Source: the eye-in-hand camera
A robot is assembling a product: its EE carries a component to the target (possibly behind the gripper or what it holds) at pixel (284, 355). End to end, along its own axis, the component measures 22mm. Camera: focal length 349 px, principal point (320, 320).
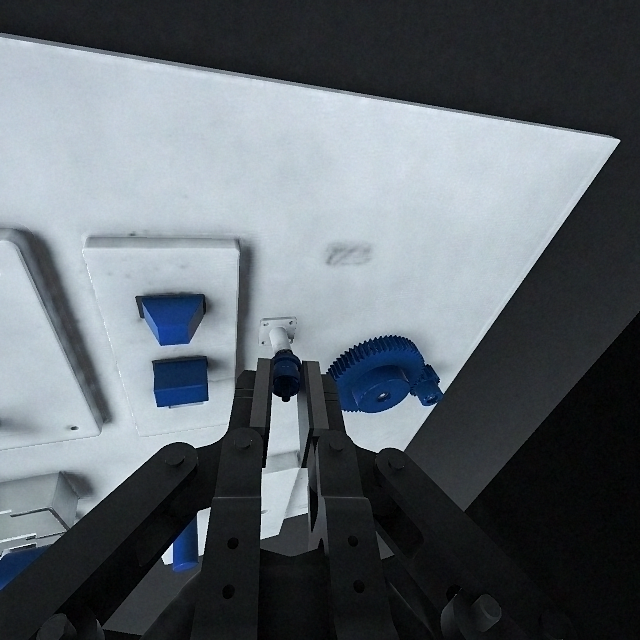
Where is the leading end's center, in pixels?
(285, 364)

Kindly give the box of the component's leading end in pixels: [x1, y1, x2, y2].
[269, 352, 300, 375]

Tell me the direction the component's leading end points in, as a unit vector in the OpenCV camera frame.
[-0.10, -0.56, 0.83]

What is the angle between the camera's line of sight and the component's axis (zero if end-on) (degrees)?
41 deg

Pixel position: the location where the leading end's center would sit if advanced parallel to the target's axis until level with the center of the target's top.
(284, 360)

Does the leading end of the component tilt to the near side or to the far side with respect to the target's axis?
Far side

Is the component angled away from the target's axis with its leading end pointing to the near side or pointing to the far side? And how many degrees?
Far side, 12 deg

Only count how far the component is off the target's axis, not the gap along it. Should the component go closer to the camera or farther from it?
Closer

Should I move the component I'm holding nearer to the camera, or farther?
I should move it nearer.

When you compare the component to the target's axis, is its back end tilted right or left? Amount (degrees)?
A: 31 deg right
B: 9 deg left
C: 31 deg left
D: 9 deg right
B

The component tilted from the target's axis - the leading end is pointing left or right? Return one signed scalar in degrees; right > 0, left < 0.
9
